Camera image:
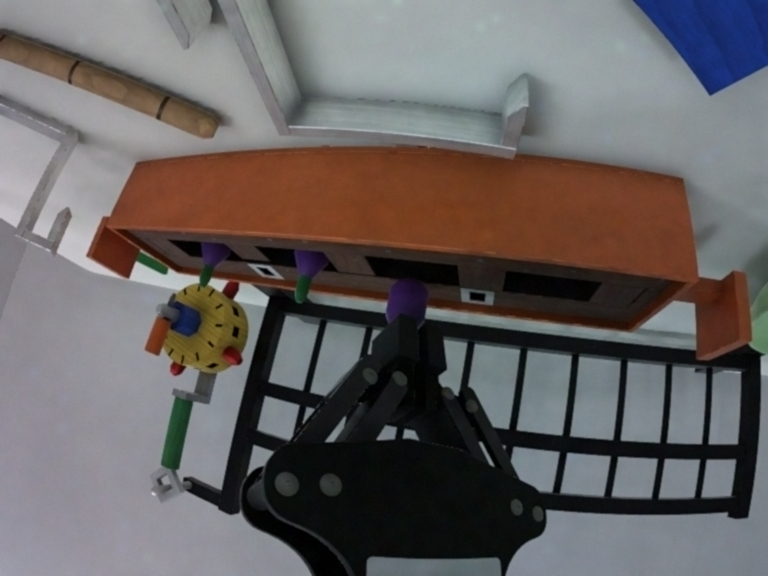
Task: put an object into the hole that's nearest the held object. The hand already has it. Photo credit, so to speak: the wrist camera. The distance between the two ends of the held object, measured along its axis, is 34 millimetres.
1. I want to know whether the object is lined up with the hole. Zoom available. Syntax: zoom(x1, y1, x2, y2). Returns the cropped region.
zoom(310, 200, 490, 380)
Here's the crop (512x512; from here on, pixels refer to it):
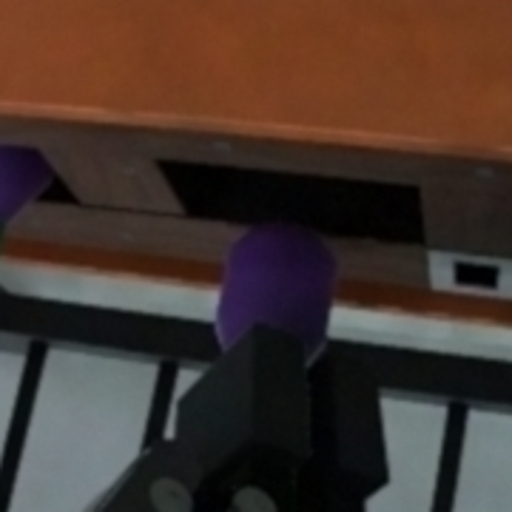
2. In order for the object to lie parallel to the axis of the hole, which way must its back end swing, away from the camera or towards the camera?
Away
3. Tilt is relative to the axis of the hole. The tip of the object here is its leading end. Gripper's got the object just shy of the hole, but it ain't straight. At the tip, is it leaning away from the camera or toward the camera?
Away
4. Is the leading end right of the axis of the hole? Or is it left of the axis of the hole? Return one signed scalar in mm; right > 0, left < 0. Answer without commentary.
0.4
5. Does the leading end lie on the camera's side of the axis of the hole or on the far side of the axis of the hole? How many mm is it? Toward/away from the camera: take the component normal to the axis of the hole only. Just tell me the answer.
3.1 mm to the far side
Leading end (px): (288, 239)
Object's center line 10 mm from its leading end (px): (275, 304)
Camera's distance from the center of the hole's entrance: 15.3 cm
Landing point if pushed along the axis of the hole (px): (293, 213)
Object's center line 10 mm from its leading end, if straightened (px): (274, 307)
